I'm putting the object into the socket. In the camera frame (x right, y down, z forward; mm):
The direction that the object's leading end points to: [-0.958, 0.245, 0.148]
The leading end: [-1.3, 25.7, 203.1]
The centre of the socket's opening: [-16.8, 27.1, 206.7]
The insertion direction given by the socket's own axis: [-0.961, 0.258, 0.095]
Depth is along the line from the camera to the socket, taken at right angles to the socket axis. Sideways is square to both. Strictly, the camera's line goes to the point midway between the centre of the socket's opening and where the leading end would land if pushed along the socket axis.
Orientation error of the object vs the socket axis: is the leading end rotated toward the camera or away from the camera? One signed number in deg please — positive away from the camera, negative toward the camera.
3
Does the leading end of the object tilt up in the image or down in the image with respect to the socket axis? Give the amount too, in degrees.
1° up
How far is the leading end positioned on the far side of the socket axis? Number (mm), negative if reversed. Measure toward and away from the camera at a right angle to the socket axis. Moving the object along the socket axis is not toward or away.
-1.8
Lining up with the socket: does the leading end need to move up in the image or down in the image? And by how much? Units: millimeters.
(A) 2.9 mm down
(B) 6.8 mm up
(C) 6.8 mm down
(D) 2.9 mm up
D
